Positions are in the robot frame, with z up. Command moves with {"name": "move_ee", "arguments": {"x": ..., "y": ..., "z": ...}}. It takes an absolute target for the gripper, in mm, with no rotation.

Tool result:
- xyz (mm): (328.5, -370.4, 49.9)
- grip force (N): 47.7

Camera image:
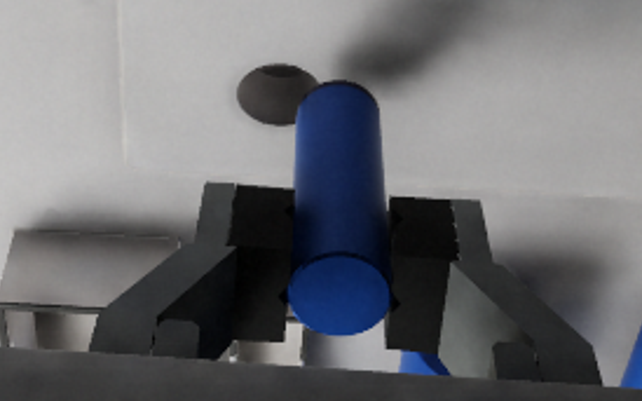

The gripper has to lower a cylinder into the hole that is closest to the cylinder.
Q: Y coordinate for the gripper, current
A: -370.4 mm
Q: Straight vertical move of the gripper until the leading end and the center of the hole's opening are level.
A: {"name": "move_ee", "arguments": {"x": 328.5, "y": -370.4, "z": 41.5}}
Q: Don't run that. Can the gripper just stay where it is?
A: {"name": "move_ee", "arguments": {"x": 328.5, "y": -370.4, "z": 49.9}}
